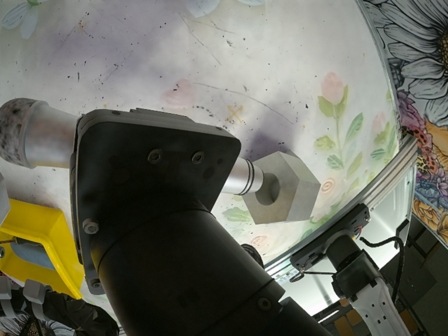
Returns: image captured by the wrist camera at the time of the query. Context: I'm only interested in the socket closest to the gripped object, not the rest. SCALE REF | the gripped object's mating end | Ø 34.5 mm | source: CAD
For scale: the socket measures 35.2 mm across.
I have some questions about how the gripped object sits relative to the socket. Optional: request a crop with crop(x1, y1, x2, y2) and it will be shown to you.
crop(200, 140, 310, 250)
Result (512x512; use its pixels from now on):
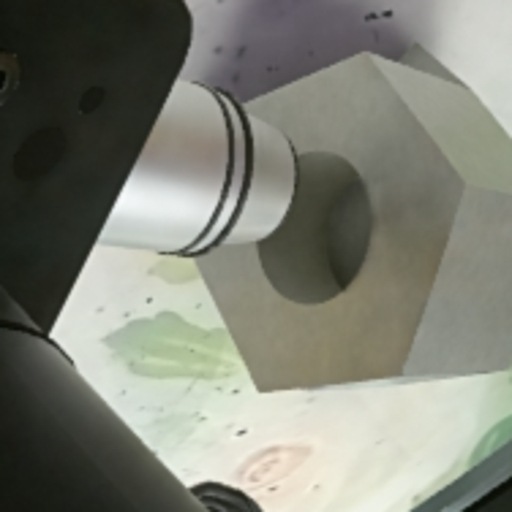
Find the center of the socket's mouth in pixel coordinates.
x=311, y=227
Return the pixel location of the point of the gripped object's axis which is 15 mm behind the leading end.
x=203, y=172
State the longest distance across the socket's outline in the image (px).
155
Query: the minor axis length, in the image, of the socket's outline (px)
114
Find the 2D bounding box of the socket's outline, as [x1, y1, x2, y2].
[256, 150, 372, 305]
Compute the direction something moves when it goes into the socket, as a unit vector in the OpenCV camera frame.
[0.81, 0.16, 0.56]
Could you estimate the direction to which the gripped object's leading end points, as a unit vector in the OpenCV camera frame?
[0.86, 0.18, 0.48]
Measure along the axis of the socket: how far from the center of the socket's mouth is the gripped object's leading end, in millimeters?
20.5 mm
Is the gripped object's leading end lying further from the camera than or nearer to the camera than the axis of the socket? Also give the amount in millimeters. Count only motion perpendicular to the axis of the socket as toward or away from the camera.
2.8 mm nearer
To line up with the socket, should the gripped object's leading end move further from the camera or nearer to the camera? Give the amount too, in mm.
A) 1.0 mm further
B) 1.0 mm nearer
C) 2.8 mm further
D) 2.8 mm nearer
C
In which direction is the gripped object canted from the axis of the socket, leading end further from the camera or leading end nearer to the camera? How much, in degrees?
5.7 degrees nearer
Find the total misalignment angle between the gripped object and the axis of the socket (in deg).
5.7
